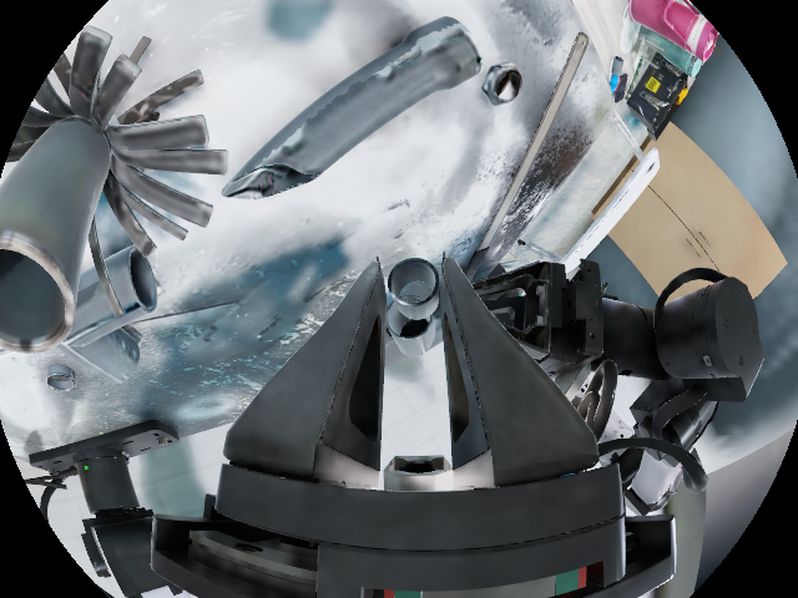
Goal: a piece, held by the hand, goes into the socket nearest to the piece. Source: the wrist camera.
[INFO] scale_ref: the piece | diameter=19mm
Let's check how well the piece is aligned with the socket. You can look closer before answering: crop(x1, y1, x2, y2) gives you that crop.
crop(340, 250, 490, 400)
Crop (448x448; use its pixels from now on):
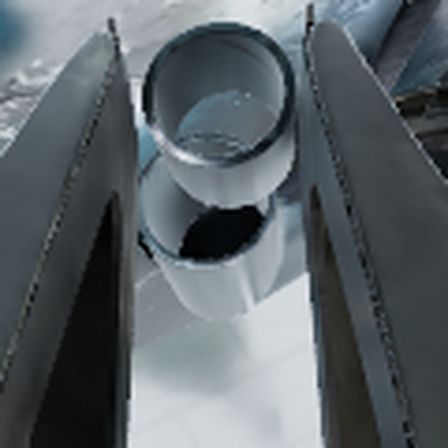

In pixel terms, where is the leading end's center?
(230, 145)

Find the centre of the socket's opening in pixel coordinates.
(204, 199)

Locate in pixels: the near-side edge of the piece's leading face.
(246, 206)

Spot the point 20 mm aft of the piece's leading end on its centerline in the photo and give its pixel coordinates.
(220, 101)

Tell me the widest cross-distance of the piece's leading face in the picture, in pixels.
128 px

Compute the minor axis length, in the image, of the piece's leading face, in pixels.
122 px

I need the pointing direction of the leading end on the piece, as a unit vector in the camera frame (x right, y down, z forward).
[0.13, 0.27, 0.95]

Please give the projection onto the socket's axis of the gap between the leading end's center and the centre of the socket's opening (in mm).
37.6 mm

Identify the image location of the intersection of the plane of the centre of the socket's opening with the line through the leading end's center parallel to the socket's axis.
(245, 223)

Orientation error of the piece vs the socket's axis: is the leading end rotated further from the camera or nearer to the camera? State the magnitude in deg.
Further, 6.9 degrees

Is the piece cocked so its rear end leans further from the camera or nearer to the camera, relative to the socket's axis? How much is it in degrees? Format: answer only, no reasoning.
Nearer, 6.9 degrees

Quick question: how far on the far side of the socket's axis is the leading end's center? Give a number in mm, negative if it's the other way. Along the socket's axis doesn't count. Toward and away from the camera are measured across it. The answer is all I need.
-6.7

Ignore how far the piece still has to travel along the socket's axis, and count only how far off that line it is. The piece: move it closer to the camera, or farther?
Farther
